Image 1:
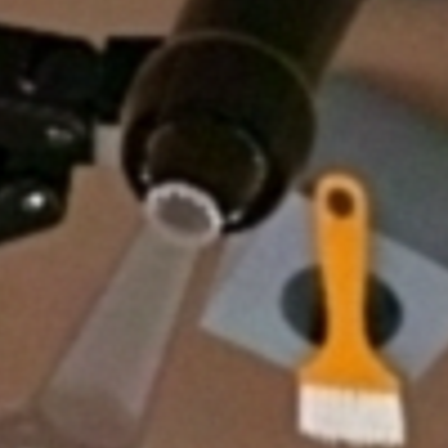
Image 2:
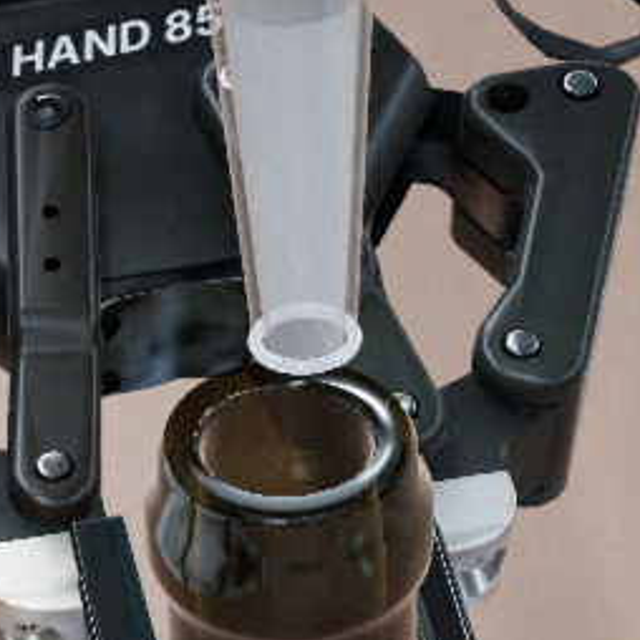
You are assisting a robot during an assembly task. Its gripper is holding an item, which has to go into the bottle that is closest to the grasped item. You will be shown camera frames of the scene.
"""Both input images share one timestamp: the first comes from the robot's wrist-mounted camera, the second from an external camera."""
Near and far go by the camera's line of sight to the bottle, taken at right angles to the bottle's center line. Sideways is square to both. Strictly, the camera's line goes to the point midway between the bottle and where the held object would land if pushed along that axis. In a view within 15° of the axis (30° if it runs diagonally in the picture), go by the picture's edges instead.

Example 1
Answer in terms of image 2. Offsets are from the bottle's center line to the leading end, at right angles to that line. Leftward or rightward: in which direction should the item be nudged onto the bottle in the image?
Leftward
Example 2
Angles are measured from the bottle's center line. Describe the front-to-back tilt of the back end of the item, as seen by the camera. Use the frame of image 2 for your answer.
Leaning away from the camera
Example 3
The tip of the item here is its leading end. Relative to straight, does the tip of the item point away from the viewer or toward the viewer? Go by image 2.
toward
